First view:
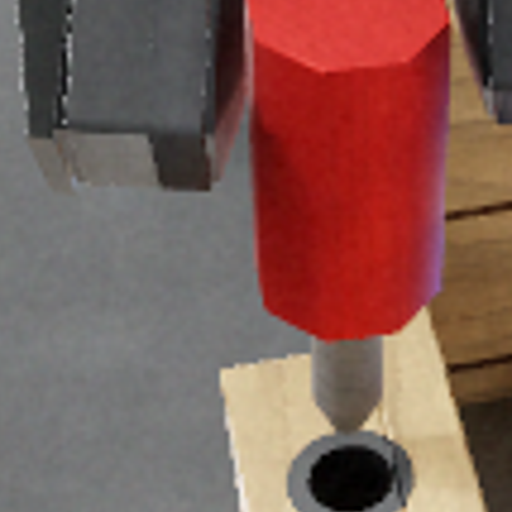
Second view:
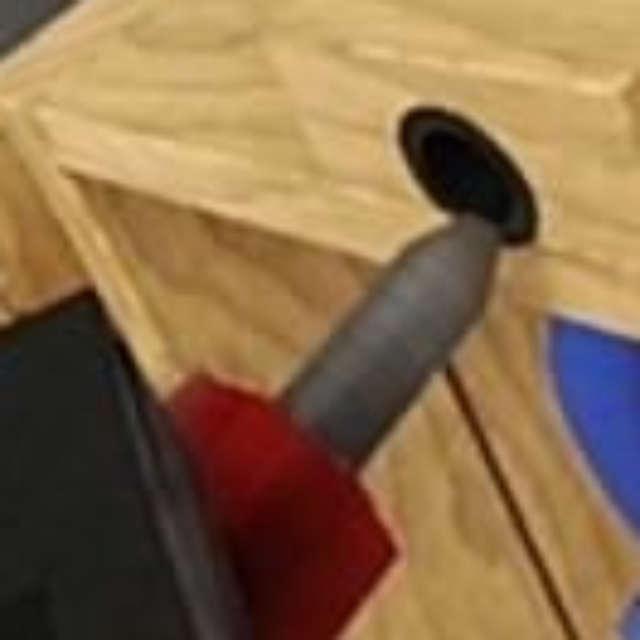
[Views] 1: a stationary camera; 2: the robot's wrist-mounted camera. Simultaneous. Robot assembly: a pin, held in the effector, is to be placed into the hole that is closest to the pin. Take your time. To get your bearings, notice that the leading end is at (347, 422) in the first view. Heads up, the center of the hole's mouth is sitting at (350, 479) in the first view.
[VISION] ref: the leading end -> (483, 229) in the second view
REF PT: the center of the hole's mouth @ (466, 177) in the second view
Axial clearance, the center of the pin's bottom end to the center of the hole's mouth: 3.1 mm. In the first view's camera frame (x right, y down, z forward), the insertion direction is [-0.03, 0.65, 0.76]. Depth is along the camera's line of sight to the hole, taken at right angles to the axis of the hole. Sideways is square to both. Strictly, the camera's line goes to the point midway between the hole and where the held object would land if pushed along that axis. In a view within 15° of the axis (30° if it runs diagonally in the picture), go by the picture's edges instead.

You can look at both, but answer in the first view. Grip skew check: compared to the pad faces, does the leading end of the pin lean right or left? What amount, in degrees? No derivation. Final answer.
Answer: right, 1°
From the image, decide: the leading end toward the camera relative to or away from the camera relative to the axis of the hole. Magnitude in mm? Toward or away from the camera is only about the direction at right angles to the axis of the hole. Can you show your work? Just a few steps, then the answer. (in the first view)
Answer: The first view: leading end at (347, 422), hole at (350, 479)
The second view: leading end at (483, 229), hole at (466, 177)
Let g be the gap along the axis, d the offset away from the first view's camera, and s the offset to the right in the first view
s ≈ 0.2 mm
In the first view it looks 4.9 mm out along the axis: 0.61 g + 0.79 d = 4.9
In the second view it looks 1.5 mm out along the axis: 0.87 g - 0.35 d + 0.35 s = 1.5
Solving: g = 3.2 mm, d = 3.8 mm
Answer: away, 3.8 mm
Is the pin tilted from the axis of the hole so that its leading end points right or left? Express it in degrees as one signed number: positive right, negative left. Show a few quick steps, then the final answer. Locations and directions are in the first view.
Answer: Leading end at (347, 422)
30 mm back along its center line: (347, 167)
If it were straight, that would be at (321, 174)
The difference has a component of 26.5 px right
At about 13.27 px/mm, that's 26.5 / 13.27 = 2.0 mm
Its tail end leans asin(2.0 / 30) = 4° that way, so its leading end points left
Answer: -4
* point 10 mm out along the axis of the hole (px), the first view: (342, 405)
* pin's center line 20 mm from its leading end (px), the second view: (264, 500)
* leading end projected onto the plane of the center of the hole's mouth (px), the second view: (514, 196)
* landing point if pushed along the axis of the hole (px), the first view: (349, 445)
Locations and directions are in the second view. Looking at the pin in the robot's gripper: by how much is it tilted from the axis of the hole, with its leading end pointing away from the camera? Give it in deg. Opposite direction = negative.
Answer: -2
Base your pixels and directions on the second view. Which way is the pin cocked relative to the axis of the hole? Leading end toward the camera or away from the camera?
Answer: toward
